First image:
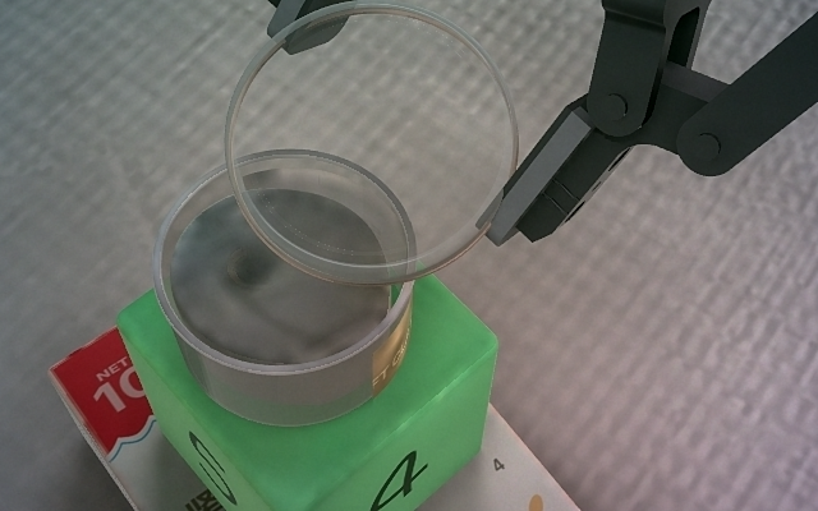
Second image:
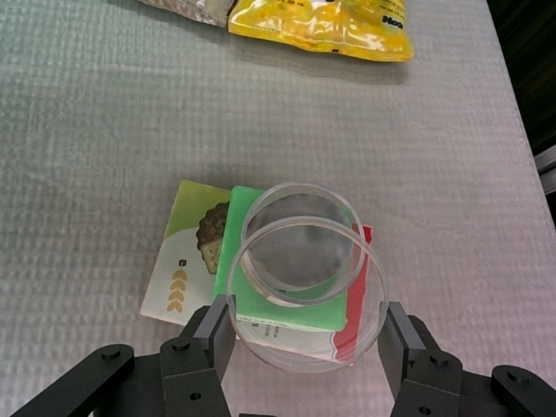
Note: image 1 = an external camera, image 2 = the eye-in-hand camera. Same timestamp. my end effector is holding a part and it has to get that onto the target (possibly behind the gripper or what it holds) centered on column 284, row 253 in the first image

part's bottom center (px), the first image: [372, 144]
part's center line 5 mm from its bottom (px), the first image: [370, 136]
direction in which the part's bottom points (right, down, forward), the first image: [0.04, 0.22, 0.97]
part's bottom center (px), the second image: [306, 290]
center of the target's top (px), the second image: [305, 239]
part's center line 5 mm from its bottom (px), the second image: [306, 284]
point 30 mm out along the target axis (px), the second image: [321, 221]
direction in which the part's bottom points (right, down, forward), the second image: [0.03, 0.57, 0.82]
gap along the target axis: 18.3 mm
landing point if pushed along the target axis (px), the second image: [297, 294]
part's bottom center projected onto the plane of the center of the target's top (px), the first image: [373, 192]

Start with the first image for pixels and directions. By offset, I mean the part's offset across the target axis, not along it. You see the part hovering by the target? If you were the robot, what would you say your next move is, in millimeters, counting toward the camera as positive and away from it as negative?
+14.5 mm

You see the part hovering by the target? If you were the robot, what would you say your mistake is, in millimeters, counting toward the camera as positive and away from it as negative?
-14.5 mm

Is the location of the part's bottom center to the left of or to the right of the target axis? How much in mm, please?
20.9 mm right

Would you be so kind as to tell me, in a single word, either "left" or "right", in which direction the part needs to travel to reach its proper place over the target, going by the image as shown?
left

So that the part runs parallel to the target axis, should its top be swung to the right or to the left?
right

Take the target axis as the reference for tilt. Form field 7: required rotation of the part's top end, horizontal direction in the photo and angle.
Right, 5.0°

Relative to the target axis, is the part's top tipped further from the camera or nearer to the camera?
nearer
